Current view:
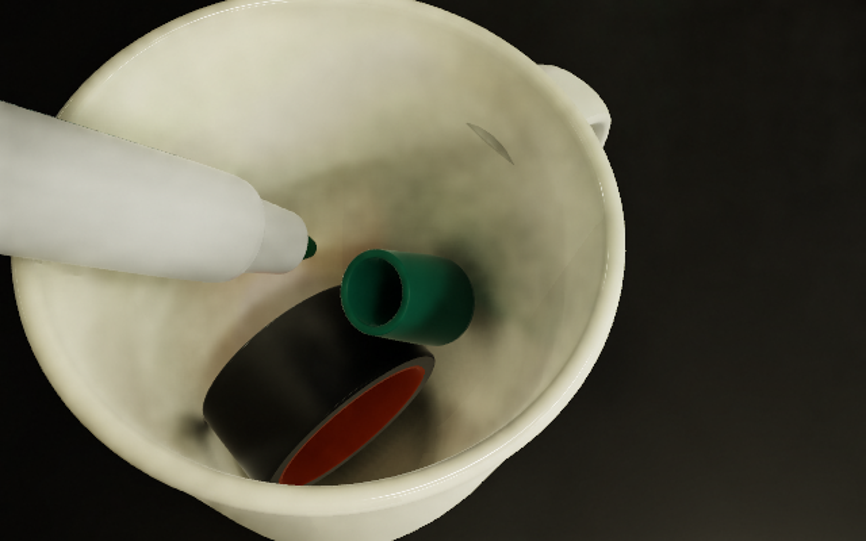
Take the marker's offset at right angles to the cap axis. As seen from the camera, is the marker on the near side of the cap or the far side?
far
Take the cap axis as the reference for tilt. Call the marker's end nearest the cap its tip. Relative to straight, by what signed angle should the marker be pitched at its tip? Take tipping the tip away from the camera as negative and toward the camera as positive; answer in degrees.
+3°
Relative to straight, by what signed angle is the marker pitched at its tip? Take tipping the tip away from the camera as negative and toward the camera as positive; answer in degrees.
-3°
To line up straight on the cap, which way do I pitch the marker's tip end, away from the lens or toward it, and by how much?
Toward the lens, 3°
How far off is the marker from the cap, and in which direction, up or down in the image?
5.6 mm up
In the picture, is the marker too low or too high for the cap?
It's too high in the picture.
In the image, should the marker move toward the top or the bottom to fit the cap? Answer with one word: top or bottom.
bottom
